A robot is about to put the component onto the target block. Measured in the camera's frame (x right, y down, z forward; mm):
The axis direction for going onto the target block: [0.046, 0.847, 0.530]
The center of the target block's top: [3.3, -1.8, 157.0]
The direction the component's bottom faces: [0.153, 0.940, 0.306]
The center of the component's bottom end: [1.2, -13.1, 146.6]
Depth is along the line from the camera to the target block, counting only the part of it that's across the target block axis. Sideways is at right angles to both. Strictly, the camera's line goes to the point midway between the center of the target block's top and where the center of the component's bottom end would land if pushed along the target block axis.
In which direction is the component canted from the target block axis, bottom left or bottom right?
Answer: right

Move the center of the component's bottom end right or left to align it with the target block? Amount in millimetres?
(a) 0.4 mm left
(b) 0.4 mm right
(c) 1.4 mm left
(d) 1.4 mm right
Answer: d

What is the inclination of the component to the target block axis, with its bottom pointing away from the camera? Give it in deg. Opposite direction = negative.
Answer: -14

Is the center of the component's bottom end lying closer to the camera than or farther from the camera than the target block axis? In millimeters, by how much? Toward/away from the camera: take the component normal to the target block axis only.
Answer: closer, 2.8 mm
